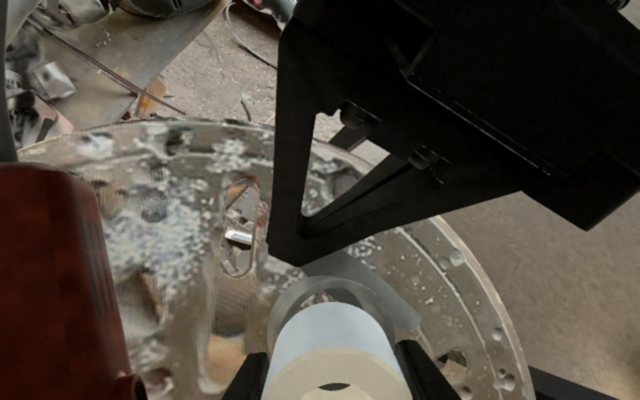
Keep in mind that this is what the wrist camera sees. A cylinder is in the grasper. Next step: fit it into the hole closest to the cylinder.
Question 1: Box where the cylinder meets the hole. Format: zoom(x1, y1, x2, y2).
zoom(220, 170, 450, 400)
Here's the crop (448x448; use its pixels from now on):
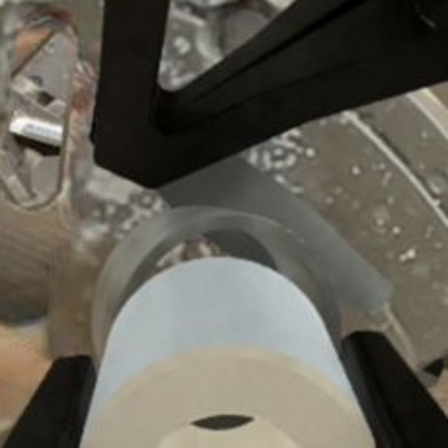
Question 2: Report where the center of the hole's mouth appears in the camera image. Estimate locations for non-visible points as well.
[231, 338]
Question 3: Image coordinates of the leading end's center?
[218, 365]
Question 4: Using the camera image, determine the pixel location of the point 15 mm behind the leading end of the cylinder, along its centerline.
[222, 418]
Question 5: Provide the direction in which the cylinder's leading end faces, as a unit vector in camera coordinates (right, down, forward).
[0.00, -0.05, 1.00]
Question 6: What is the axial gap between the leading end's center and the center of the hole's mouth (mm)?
6.0
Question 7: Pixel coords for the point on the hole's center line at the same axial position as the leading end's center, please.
[243, 347]
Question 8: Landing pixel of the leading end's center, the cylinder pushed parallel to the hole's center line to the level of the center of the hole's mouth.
[207, 354]
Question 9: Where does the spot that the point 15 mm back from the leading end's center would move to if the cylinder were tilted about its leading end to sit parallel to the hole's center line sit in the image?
[251, 395]
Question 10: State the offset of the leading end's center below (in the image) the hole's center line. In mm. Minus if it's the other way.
2.3
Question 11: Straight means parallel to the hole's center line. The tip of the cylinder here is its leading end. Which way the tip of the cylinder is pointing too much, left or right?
It points too much to the right.
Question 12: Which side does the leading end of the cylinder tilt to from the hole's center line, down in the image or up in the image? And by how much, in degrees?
10.6° up
